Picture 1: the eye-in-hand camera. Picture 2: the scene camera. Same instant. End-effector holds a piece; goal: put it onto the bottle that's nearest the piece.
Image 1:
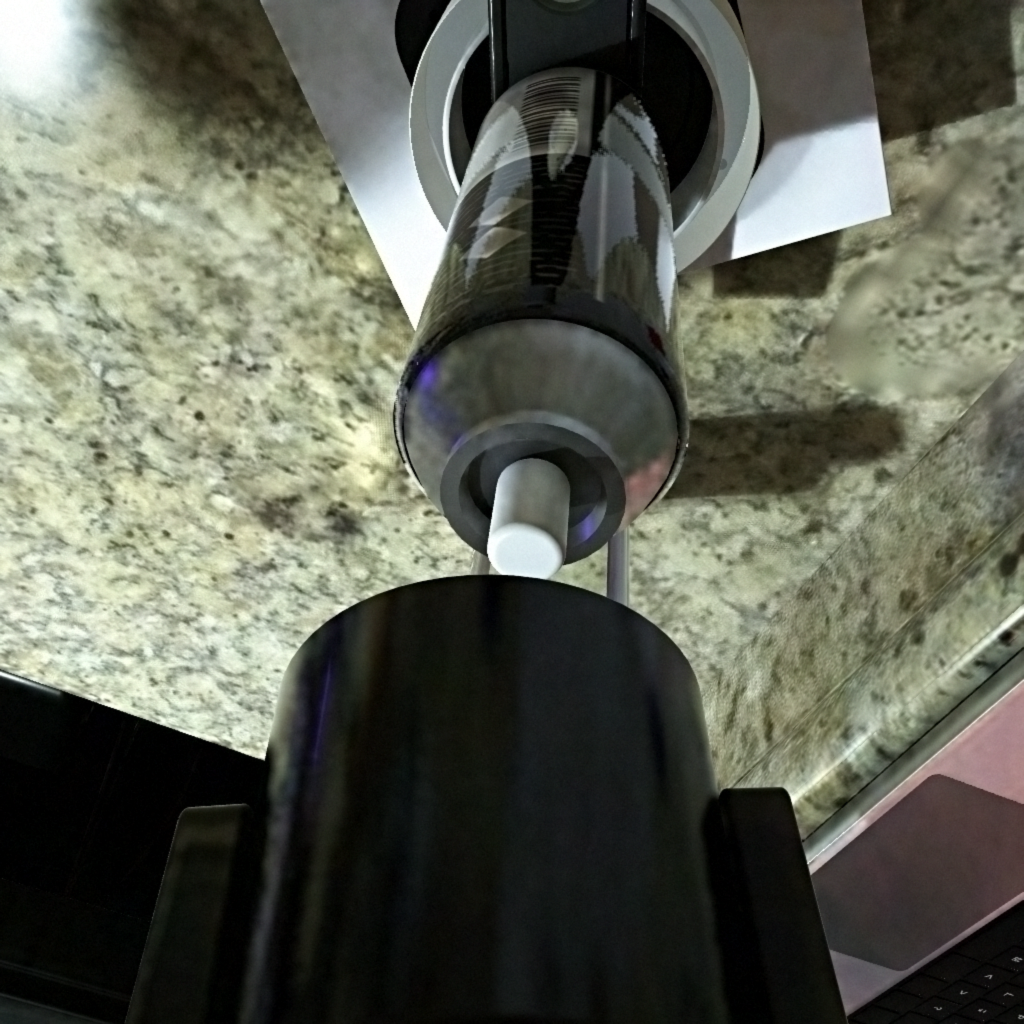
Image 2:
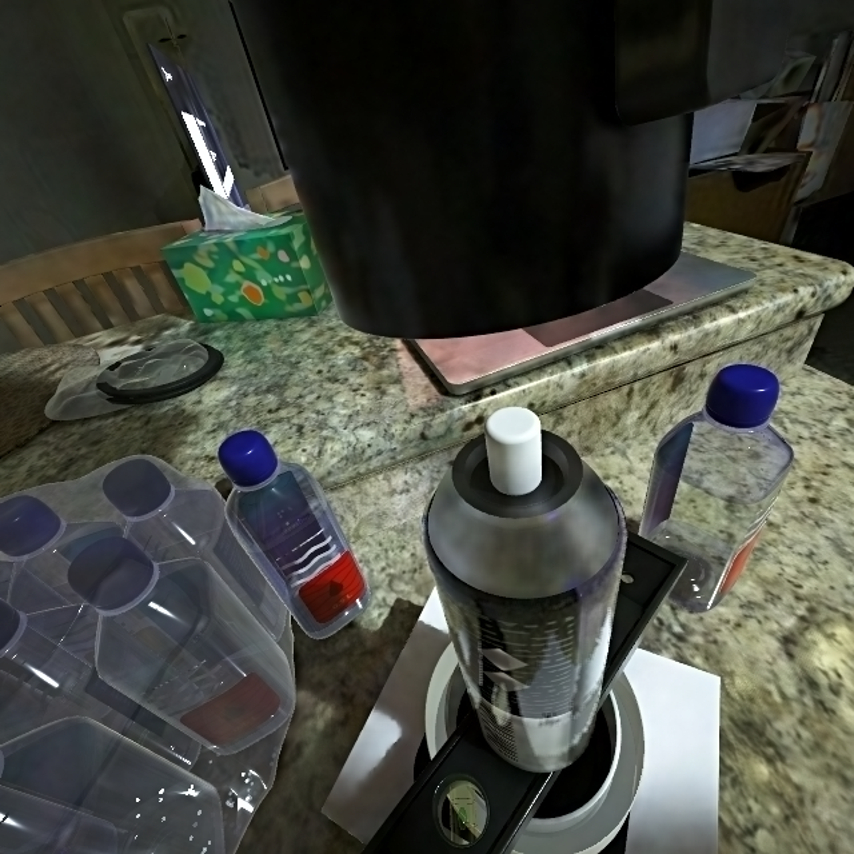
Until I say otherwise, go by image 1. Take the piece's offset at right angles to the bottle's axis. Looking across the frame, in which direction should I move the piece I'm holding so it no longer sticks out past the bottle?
To the right.
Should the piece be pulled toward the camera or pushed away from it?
pushed
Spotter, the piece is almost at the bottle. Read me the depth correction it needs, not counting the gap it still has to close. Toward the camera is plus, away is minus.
-3.3 mm
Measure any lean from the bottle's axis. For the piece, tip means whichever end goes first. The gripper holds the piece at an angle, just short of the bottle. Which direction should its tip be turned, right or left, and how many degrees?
Right, 5 degrees
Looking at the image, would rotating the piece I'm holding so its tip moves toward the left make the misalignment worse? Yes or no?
Yes
